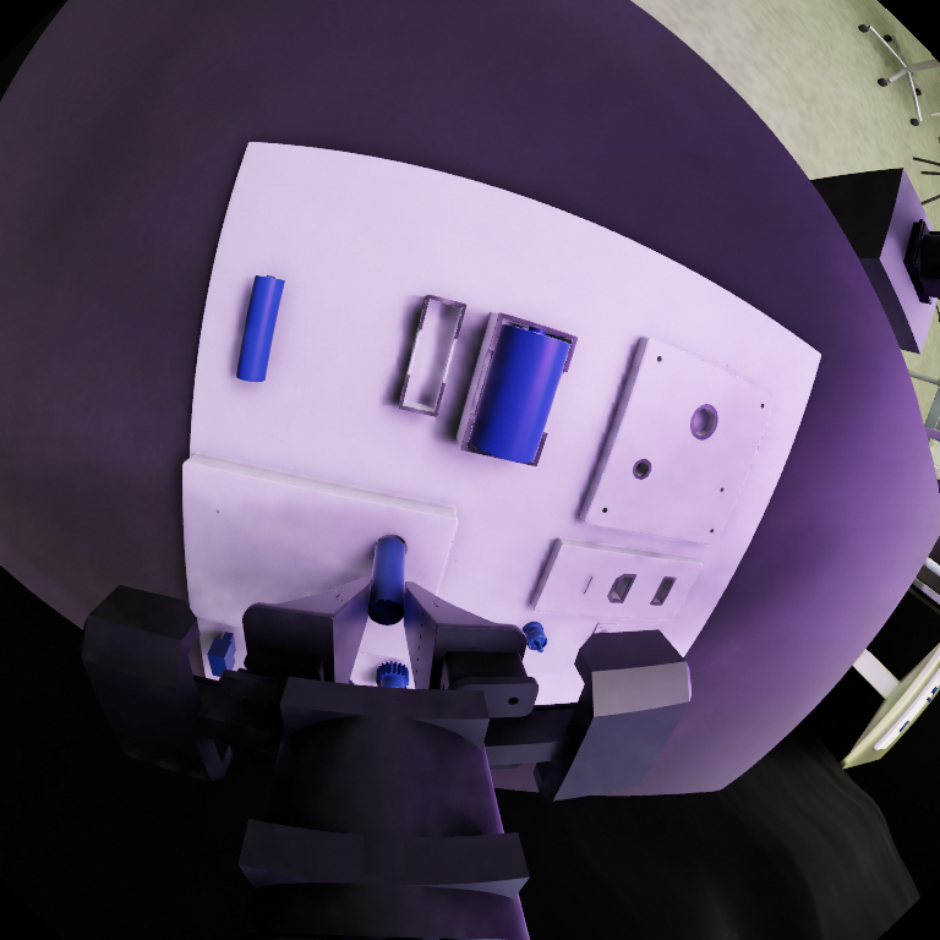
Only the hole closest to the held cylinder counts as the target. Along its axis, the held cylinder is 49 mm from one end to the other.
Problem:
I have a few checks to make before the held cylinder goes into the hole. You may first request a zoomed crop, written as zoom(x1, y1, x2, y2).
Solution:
zoom(340, 500, 470, 630)
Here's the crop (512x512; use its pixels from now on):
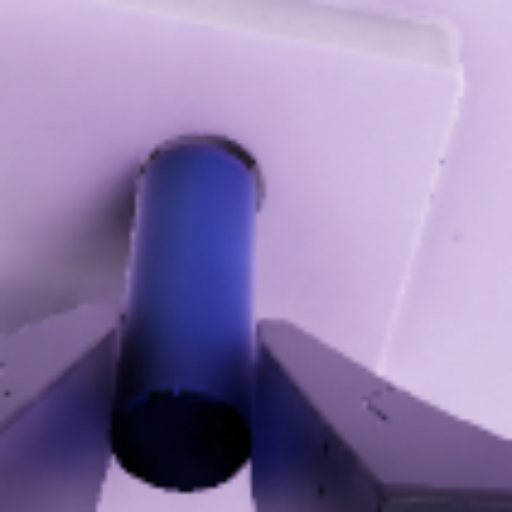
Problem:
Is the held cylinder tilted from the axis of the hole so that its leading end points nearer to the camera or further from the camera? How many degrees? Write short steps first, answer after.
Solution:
Leading end at (197, 191)
30 mm back along its center line: (187, 335)
If it were straight, that would be at (192, 323)
The difference has a component of 12.5 px further from the camera
At about 6.8 px/mm, that's 12.5 / 6.8 = 1.8 mm
Its back end leans asin(1.8 / 30) = 3° that way, so its leading end points nearer to the camera
Answer: nearer, 3°
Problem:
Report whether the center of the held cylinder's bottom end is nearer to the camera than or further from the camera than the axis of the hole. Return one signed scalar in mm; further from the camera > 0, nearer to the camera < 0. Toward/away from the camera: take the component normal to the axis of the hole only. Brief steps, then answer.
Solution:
Leading end at (197, 191), hole at (201, 188)
Gap along the axis ≈ 1.7 mm
Pushed straight in, it lands at (198, 184)
Its miss has a component of 3.5 px nearer to the camera
Scale that way ≈ 6.37 px/mm
Offset = 3.5 / 6.37 = 0.5 mm
Answer: -0.5
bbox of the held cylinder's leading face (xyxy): [138, 142, 257, 238]
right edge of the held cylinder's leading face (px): (257, 195)
